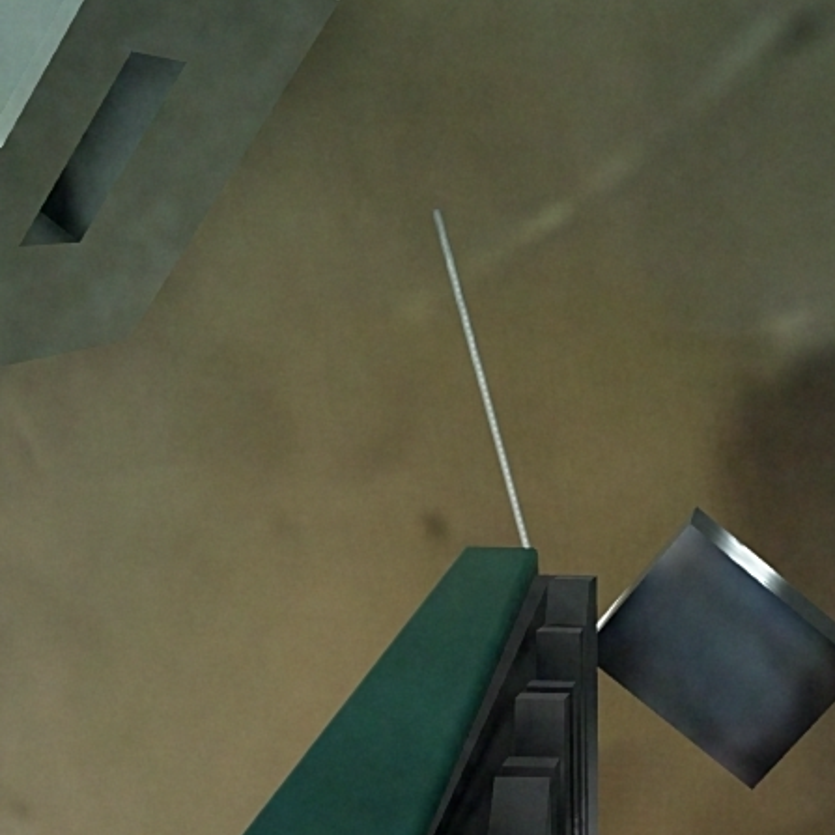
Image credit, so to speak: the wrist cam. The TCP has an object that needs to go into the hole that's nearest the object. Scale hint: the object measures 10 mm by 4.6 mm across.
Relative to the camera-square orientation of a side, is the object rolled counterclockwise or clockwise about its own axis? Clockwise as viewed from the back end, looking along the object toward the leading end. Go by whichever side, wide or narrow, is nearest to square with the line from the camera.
counterclockwise
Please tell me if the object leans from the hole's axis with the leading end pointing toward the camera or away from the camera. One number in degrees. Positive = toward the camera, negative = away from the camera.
1
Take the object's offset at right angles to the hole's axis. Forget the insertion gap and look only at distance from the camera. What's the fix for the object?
Move it toward the camera.
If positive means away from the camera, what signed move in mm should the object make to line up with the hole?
-5 mm
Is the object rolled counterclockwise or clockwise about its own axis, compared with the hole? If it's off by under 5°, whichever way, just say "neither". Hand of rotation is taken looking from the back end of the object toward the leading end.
neither
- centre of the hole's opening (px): (104,153)
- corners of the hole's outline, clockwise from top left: (131,51), (186,62), (79,242), (18,246)
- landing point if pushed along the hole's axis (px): (135,176)
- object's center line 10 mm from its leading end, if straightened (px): (771,684)
